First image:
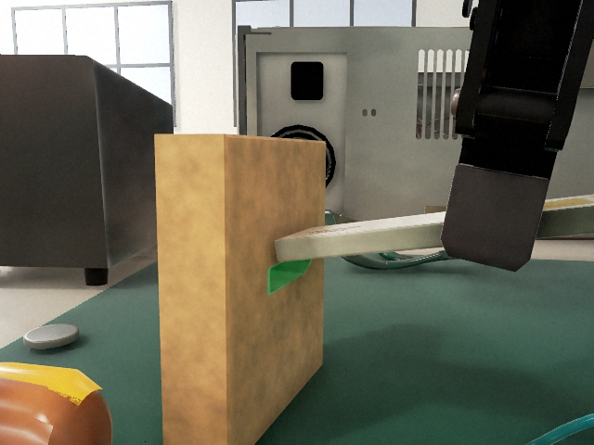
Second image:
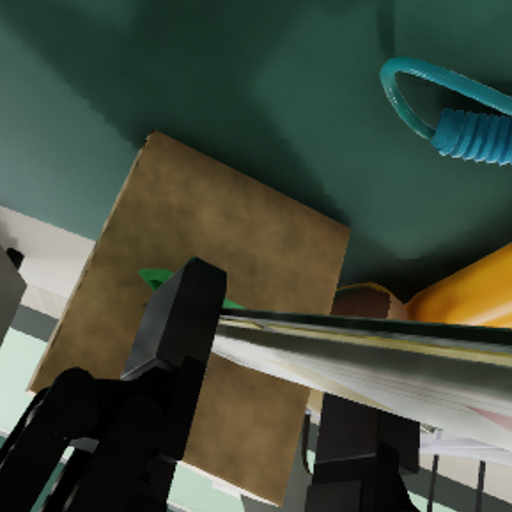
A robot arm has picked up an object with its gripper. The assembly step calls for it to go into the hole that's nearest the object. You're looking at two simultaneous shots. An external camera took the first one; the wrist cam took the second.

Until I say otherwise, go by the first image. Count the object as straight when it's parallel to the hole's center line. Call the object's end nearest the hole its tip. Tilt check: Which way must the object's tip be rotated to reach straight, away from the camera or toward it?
The tip must be rotated 4° toward the camera.
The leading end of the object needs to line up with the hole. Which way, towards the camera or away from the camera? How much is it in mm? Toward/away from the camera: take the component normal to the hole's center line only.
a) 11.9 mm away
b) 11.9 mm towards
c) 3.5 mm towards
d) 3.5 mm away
d
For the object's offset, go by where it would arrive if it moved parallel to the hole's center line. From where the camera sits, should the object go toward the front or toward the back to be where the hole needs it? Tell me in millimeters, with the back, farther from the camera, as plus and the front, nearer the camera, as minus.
+3.5 mm
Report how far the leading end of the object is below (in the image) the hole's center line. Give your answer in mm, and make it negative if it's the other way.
-7.9
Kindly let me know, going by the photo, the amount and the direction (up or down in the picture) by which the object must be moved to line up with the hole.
Down, 7.9 mm
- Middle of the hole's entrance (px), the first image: [292, 268]
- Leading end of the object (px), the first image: [298, 242]
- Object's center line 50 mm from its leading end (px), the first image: [479, 223]
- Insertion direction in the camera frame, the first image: [-0.93, -0.06, 0.36]
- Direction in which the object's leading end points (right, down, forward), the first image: [-0.90, 0.11, 0.41]
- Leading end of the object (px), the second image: [194, 329]
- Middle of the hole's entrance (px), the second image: [196, 298]
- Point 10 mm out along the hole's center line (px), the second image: [208, 292]
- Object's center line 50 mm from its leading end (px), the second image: [270, 345]
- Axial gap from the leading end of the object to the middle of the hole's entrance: 2.5 mm
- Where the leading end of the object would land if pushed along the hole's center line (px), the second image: [191, 330]
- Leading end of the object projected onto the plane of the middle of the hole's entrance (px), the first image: [290, 241]
